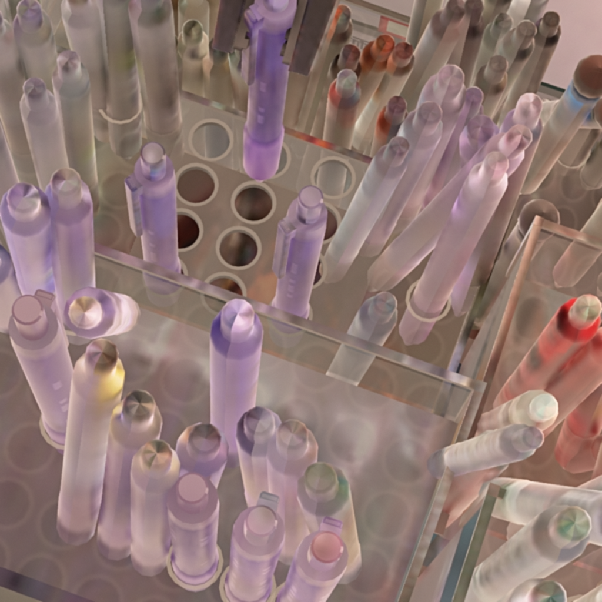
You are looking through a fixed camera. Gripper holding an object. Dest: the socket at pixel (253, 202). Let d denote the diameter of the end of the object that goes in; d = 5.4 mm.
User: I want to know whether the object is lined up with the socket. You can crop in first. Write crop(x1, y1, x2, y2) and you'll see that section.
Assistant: crop(210, 120, 320, 230)
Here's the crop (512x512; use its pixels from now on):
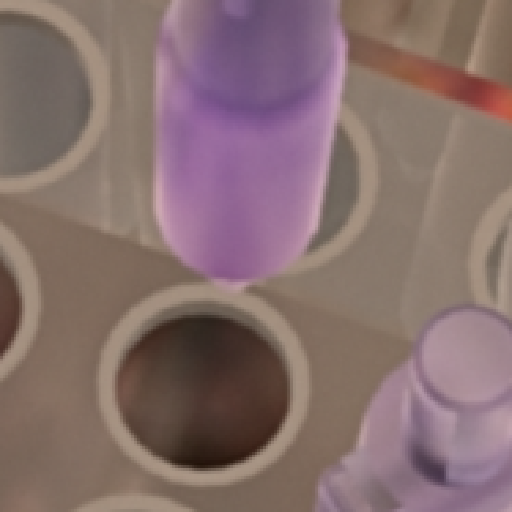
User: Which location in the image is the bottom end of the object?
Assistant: [230, 283]
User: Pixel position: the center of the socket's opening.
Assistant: [203, 384]
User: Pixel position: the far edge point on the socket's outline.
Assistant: [211, 299]
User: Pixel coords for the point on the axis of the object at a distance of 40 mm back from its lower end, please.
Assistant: [249, 74]
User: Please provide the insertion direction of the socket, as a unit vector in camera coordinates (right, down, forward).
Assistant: [-0.05, 0.26, 0.97]
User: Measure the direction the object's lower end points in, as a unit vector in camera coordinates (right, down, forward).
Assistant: [-0.05, 0.25, 0.97]
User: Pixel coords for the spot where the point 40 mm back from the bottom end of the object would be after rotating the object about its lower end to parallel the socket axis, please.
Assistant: [248, 71]
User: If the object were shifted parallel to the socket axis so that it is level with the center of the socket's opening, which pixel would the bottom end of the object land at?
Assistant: [228, 307]
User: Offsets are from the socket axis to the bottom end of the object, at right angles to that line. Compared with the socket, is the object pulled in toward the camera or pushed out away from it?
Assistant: Pushed out
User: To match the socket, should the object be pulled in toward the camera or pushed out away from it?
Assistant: Pulled in
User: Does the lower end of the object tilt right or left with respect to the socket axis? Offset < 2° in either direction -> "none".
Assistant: none
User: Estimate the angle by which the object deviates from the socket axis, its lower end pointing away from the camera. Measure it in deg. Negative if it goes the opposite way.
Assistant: 0
